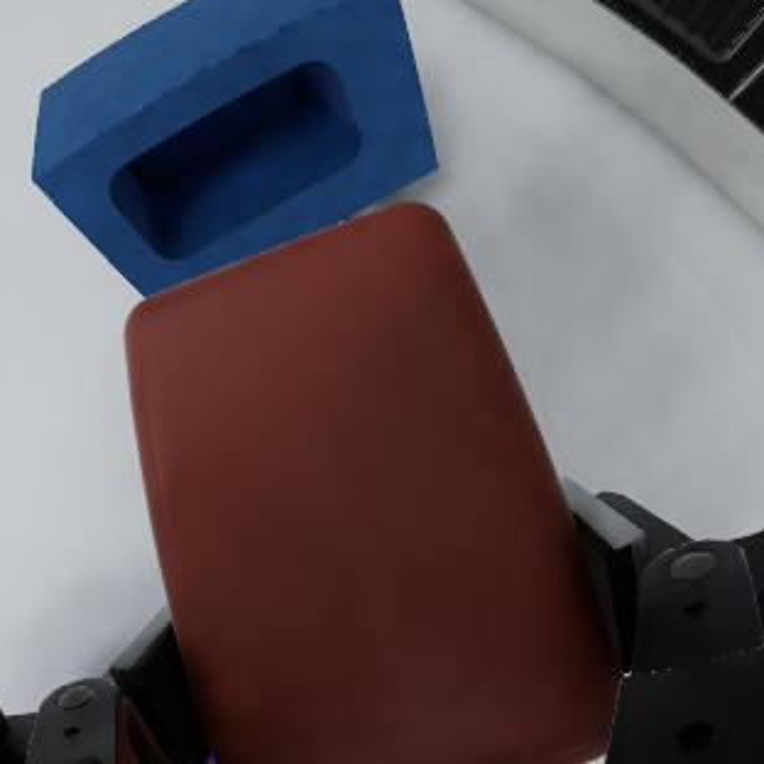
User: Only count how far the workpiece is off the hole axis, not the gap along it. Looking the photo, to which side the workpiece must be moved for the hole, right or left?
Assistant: Right

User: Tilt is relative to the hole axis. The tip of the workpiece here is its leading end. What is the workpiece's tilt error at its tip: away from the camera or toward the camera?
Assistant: The tip is off by 10° toward the camera.

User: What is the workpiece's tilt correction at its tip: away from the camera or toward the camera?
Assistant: The tip needs 10° away from the camera.

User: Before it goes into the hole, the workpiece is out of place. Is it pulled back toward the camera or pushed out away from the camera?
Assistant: Pulled back

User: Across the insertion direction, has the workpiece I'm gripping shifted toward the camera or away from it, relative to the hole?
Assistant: It has shifted toward the camera.

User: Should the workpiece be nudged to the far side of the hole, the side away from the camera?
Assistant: Yes

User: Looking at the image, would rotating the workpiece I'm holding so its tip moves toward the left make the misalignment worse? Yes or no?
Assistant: No

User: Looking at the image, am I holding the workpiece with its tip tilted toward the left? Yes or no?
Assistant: No

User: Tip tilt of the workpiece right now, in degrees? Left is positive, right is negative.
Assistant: -11°
